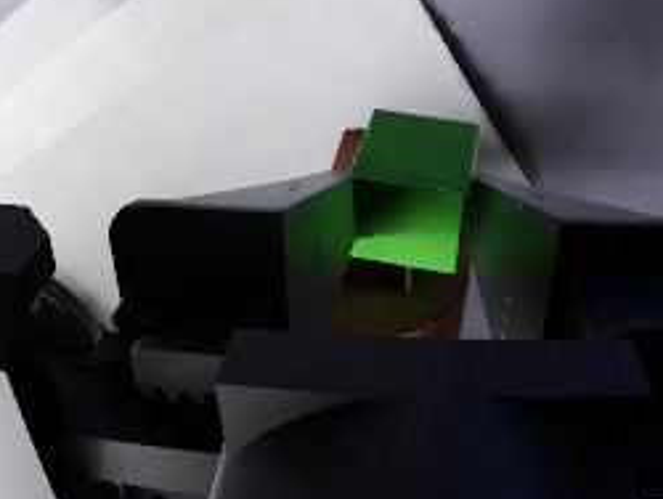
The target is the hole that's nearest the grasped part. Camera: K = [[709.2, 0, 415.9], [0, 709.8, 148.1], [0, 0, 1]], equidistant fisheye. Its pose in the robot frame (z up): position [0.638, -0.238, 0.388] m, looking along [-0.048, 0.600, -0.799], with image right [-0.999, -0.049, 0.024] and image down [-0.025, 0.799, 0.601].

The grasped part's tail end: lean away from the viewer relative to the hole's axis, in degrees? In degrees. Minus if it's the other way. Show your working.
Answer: If it were straight, the grasped part would be seen about 47° from end-on
It's seen about 44° from end-on
Its tail end leans 47 - 44 = 3° toward the viewer, so its leading end points away from the viewer
So: -3
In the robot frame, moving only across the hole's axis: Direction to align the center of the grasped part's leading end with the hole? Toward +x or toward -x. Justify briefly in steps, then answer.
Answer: Move to the right ≈ -14.6 mm, along [-1.00, 0.00, 0.01]
Move away from the viewer ≈ 4.2 mm, along [-0.01, 0.00, -1.00]
x: -14.6 × -1.0 + 4.2 × -0.01 = 14.6 mm
So: +x
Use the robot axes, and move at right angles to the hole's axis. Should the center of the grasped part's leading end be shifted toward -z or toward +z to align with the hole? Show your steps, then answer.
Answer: Move to the right ≈ -14.6 mm, along [-1.00, 0.00, 0.01]
Move away from the viewer ≈ 4.2 mm, along [-0.01, 0.00, -1.00]
z: -14.6 × 0.01 + 4.2 × -1.0 = -4.3 mm
So: -z
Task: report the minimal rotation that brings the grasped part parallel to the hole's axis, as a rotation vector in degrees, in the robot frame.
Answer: [2, 0, 0]
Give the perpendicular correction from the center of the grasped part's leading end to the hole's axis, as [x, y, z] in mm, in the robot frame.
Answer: [14.6, 0.0, -4.3]
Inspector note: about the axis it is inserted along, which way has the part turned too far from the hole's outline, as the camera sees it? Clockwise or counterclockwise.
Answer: clockwise
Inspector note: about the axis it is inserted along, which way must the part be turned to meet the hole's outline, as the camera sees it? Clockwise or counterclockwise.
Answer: counterclockwise
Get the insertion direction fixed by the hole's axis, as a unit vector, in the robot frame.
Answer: [0.00, 1.00, 0.00]
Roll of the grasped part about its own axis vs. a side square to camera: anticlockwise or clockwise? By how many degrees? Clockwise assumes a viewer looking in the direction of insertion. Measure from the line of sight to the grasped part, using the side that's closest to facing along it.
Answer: clockwise, 8 degrees
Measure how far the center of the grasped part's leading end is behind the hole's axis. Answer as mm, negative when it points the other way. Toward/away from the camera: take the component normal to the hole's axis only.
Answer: -4.2
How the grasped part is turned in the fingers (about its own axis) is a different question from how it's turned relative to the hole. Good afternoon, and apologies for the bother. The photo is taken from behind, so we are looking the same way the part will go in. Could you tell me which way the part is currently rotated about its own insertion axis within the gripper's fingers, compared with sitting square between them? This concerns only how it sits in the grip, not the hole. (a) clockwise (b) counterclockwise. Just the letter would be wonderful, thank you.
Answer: a
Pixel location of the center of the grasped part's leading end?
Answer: (411, 228)
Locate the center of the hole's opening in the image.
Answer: (356, 249)
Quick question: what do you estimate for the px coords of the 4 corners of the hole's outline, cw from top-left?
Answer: (307, 212), (408, 215), (410, 289), (297, 287)
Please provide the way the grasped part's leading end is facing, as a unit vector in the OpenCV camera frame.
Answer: [-0.05, 0.77, 0.63]
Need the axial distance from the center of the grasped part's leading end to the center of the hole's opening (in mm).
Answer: 12.4 mm
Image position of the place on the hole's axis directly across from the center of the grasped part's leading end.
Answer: (355, 215)
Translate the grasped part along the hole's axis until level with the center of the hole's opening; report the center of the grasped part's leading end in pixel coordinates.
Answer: (409, 261)
